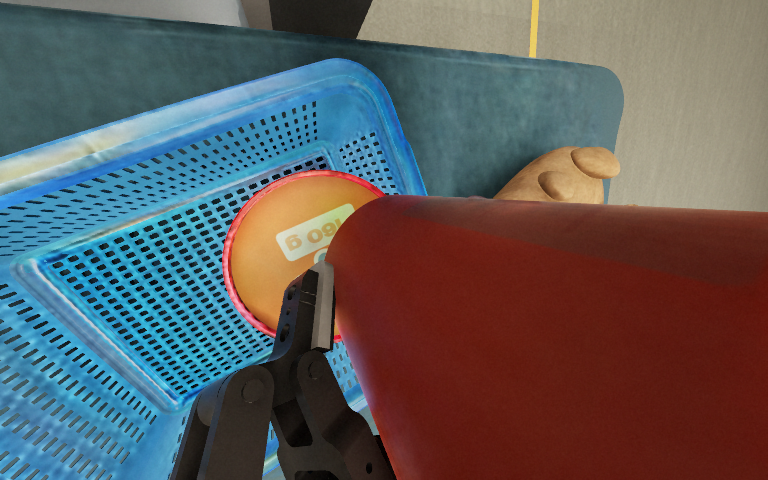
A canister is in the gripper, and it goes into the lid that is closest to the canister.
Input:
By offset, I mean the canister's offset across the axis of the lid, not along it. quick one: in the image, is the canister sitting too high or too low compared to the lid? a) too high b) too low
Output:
a
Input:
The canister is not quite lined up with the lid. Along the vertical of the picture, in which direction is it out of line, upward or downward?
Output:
Upward
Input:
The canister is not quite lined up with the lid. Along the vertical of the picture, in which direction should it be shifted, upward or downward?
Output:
Downward
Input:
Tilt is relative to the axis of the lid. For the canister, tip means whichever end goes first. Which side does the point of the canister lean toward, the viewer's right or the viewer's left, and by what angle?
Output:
The viewer's left, 11°
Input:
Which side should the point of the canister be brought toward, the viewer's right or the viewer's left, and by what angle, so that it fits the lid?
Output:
The viewer's right, 11°
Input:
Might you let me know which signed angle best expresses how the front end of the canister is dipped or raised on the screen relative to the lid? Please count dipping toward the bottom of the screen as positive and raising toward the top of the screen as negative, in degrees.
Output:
-6°
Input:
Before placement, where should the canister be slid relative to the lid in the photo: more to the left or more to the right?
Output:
It should be slid more to the left.
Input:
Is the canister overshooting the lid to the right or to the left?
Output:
right
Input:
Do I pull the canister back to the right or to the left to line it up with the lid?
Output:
left
